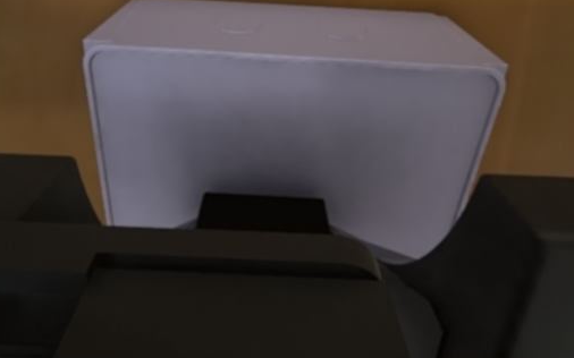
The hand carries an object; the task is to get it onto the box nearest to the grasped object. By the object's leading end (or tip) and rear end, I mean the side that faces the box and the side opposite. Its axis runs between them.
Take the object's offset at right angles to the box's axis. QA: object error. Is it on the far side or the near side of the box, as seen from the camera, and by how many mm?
Far side, 6 mm
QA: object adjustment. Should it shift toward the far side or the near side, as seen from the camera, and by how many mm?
Near side, 6 mm
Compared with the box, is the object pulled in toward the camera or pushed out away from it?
Pushed out
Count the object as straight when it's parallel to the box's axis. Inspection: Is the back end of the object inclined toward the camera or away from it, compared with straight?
The back end is inclined 7° toward the camera.
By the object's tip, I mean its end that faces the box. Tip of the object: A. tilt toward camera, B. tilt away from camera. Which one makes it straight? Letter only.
A
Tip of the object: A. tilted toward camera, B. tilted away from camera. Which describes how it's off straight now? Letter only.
B
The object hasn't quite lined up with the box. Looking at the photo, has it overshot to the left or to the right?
It has overshot to the left.
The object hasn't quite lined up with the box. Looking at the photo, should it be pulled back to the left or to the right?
It should be pulled back to the right.
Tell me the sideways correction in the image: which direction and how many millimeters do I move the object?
Right, 7 mm
